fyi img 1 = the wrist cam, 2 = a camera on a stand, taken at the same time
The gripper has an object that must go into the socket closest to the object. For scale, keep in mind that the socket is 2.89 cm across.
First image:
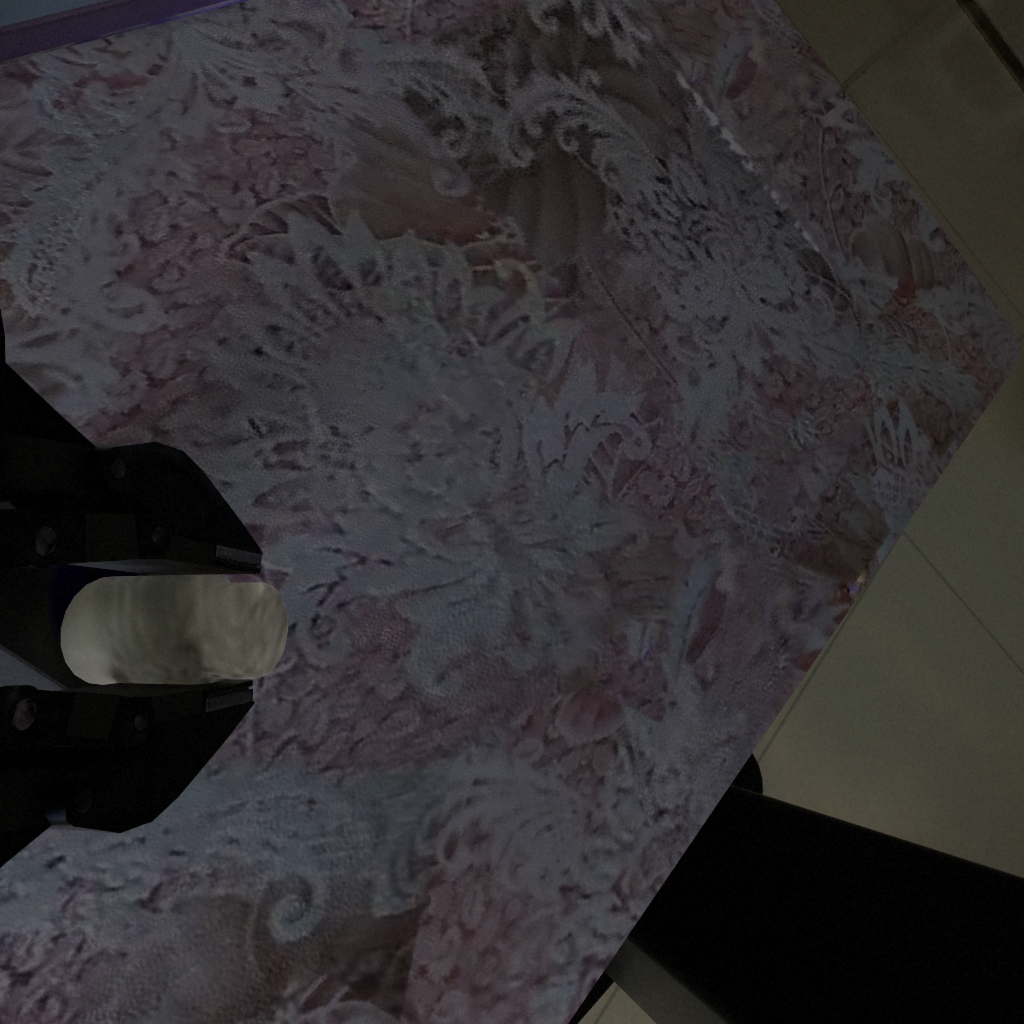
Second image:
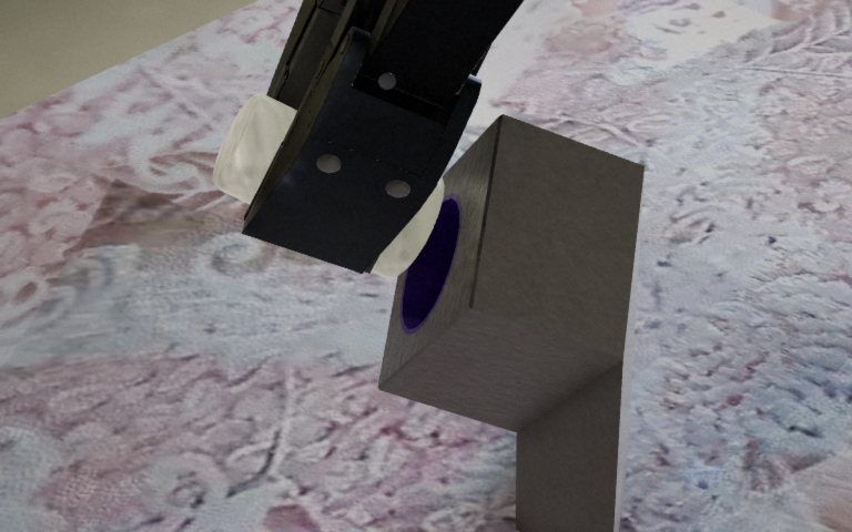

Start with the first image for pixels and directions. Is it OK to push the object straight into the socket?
Not yet. Tilt the object's rear end 7 degrees to the far side, pivoting on its leading end. Shift the object 9 mm toward the top of the picture and 3 mm to the far side. Then slide it straight in.
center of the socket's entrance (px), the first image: [98, 595]
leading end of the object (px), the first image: [103, 629]
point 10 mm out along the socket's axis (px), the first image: [136, 593]
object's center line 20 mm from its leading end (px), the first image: [174, 629]
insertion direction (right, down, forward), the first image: [-0.99, 0.05, 0.09]
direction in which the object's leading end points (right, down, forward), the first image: [-0.98, 0.04, 0.21]
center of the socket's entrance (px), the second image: [430, 263]
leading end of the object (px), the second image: [416, 226]
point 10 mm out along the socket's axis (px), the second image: [386, 249]
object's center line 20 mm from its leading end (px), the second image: [335, 186]
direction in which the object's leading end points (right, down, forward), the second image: [0.86, 0.41, 0.31]
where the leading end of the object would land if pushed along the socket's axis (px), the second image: [432, 231]
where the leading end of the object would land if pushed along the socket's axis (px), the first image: [88, 630]
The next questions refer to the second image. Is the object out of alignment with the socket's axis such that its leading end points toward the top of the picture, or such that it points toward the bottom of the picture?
down
